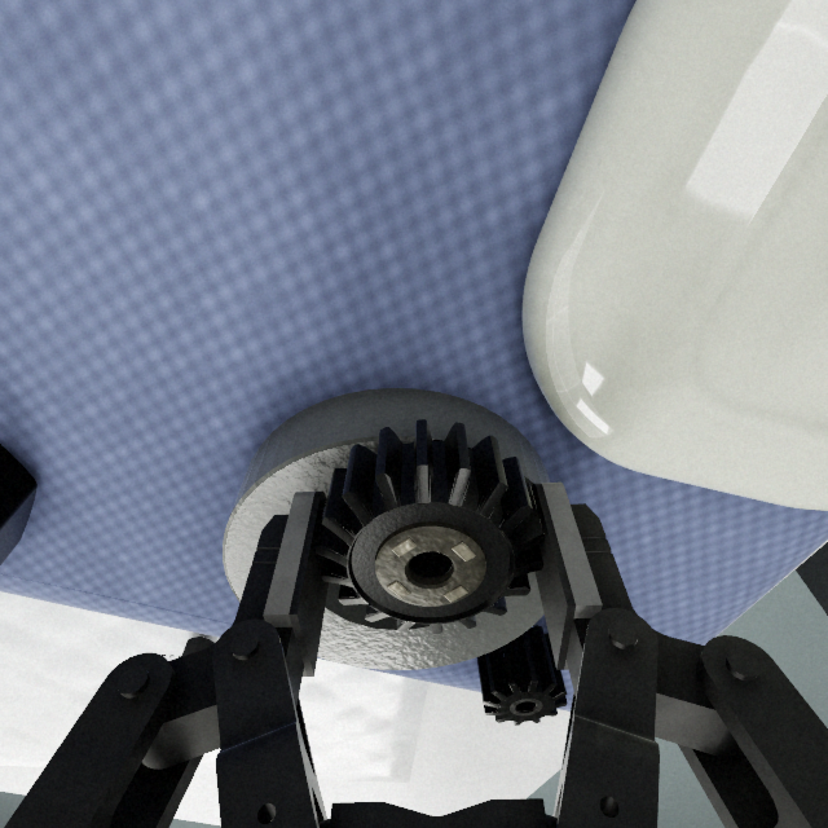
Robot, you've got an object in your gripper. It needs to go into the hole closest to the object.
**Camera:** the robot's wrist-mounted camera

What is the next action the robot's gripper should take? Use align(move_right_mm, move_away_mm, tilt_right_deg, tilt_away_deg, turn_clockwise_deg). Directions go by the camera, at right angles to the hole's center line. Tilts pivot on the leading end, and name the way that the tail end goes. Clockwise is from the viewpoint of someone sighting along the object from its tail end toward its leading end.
align(-9.0, 32.9, 1, 4, 0)

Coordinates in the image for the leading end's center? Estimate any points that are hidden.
(429, 504)

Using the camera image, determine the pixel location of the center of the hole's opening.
(396, 574)

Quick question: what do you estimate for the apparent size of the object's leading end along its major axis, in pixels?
202 px

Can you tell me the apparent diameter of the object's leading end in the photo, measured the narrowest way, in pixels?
159 px

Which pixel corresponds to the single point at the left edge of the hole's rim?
(304, 574)

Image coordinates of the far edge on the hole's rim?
(397, 630)

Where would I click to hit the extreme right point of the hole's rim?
(487, 574)

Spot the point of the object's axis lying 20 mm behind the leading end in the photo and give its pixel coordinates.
(430, 562)

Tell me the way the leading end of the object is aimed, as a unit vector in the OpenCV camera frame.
[0.01, -0.51, 0.86]

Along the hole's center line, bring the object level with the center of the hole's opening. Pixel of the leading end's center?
(428, 491)

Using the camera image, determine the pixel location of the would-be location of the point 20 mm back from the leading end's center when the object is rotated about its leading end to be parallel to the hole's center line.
(431, 566)
